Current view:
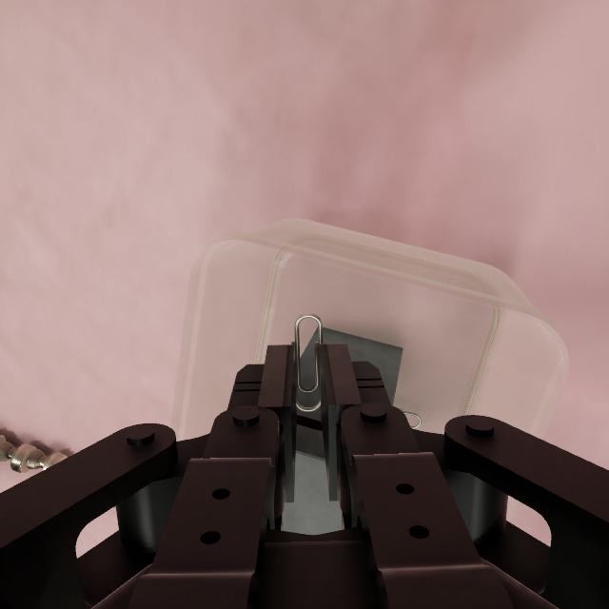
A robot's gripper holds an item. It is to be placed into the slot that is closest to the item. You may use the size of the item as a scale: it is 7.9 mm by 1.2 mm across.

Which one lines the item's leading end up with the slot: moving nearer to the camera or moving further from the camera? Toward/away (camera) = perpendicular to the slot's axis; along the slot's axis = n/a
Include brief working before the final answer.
Leading end at (308, 411), slot at (304, 421)
Gap along the axis ≈ 6.4 mm
Pushed straight in, it lands at (304, 432)
Its miss has a component of 10.4 px nearer to the camera
Scale that way ≈ 1.99 px/mm
Offset = 10.4 / 1.99 = 5.2 mm
=> further
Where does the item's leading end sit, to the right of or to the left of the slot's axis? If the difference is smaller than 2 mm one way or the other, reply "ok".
ok
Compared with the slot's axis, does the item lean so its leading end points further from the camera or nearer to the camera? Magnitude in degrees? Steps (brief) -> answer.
If it were straight, the item would be seen about 59° from end-on
It's seen about 57° from end-on
Its rear end leans 59 - 57 = 2° nearer to the camera, so its leading end points further from the camera
=> further, 2 degrees
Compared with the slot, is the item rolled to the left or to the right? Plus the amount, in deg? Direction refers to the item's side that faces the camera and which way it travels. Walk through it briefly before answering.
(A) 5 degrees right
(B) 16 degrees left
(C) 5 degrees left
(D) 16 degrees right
Across its leading end, its midline runs from (297, 412) to (320, 411)
Matched to the slot, that would run from (297, 410) to (319, 412)
So it's rolled about 16° to the right
=> D
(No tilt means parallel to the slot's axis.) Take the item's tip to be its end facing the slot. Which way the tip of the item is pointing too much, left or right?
It points too much to the right.
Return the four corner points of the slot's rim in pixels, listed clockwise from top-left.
(286, 411), (325, 422), (322, 431), (282, 419)
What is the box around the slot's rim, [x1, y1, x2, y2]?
[282, 411, 325, 431]
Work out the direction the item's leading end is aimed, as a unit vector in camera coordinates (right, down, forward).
[0.02, 0.92, 0.39]
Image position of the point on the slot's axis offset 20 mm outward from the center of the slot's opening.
(317, 357)
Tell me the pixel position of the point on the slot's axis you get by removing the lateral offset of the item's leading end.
(308, 401)
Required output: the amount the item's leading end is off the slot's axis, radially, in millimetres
5.3 mm
